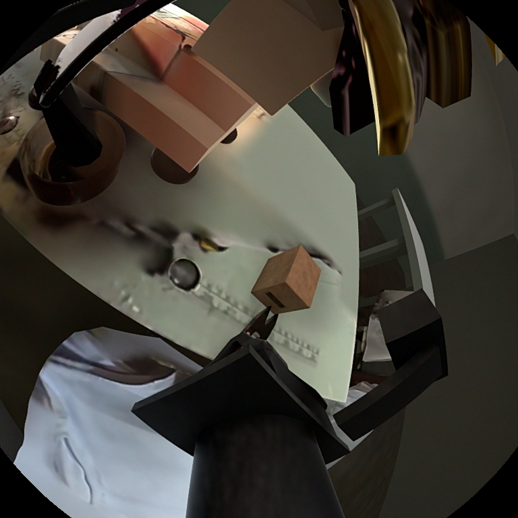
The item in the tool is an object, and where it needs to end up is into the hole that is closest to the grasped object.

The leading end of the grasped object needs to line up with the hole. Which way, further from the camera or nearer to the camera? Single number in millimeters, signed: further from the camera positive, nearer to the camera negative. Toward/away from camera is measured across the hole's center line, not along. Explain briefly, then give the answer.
Leading end at [273, 309], hole at [275, 300]
Gap along the axis ≈ 2.8 mm
Pushed straight in, it lands at [274, 307]
Its miss has a component of 7.0 px further from the camera
Scale that way ≈ 0.55 px/mm
Offset = 7.0 / 0.55 = 12.7 mm
So: -12.7

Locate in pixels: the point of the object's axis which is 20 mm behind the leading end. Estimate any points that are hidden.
[262, 324]

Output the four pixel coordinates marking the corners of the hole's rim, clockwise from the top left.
[265, 293], [270, 292], [285, 306], [280, 308]

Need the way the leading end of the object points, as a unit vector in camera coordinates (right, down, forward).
[0.54, -0.55, 0.64]

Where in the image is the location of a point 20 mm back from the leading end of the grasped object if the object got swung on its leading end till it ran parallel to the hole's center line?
[266, 327]
